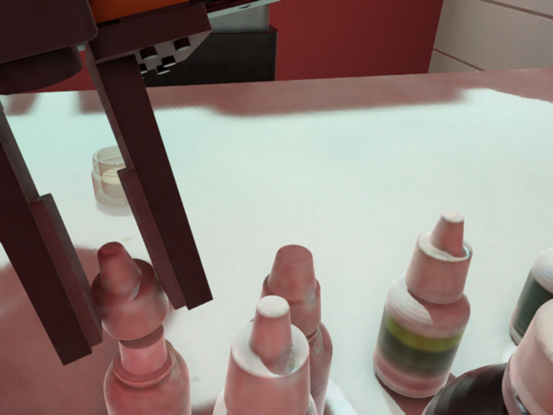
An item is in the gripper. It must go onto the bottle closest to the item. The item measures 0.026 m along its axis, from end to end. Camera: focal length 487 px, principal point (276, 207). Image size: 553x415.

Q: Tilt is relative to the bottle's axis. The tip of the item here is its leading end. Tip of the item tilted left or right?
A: Right

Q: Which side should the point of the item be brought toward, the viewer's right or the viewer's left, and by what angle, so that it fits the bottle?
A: The viewer's left, 10°

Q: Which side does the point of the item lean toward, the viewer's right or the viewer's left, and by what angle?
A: The viewer's right, 10°

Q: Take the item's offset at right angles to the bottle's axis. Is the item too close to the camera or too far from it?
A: Too far

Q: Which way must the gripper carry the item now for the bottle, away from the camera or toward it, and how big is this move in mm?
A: Toward the camera, 2.2 mm.

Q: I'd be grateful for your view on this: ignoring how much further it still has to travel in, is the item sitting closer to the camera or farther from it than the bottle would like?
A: farther

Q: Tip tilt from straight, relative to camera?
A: 5° away from the camera.

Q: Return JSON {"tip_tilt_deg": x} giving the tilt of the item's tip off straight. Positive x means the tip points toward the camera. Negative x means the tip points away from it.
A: {"tip_tilt_deg": -5}
